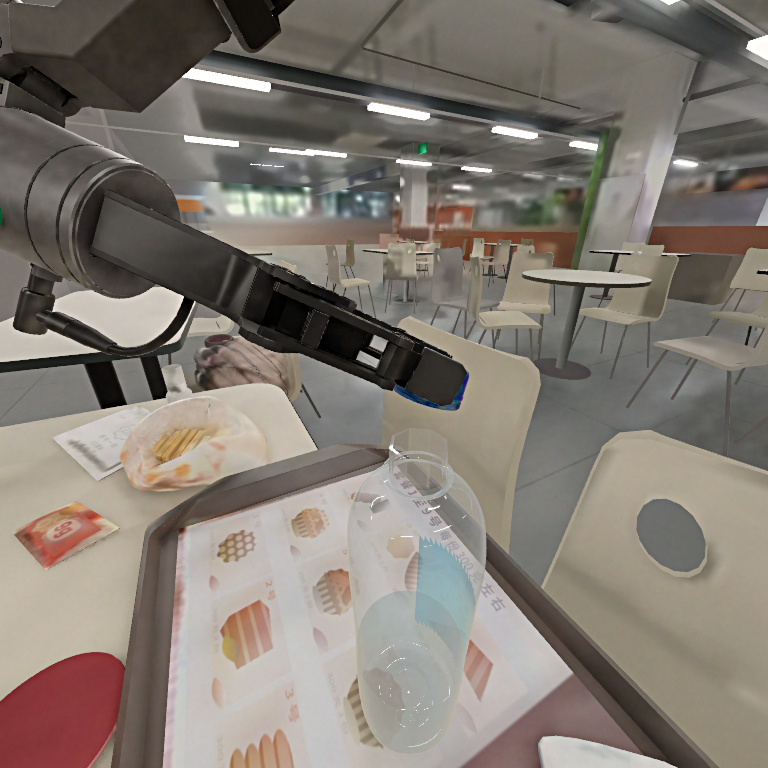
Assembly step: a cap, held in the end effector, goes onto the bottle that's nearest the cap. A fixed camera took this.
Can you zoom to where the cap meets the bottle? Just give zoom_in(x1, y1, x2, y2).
zoom_in(350, 360, 510, 520)
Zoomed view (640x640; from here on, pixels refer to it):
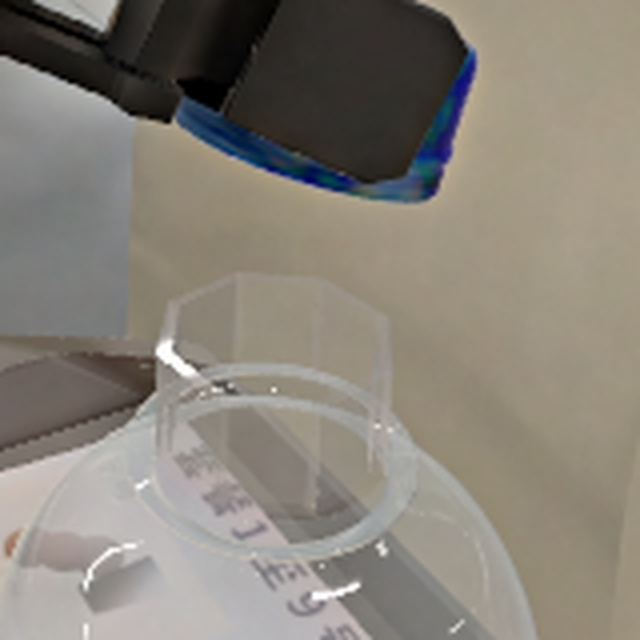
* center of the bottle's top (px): x=276, y=335
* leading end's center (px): x=301, y=151
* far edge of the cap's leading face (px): x=294, y=122
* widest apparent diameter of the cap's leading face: 279 px
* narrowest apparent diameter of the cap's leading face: 57 px
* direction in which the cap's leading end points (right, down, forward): [-0.27, 0.94, 0.20]
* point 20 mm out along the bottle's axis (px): x=283, y=169
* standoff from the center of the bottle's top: 14 mm
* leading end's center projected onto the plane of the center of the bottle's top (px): x=296, y=255
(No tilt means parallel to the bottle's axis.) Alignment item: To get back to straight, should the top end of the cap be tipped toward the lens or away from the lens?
The top end should be tipped 14° toward the lens.
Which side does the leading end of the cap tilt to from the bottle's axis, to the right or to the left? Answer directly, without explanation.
left
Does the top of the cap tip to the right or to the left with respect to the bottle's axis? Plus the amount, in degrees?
right, 14 degrees
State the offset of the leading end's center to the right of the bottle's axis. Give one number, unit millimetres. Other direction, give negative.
2
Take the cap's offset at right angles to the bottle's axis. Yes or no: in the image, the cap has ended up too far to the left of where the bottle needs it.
No
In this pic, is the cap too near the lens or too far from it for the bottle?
Too far
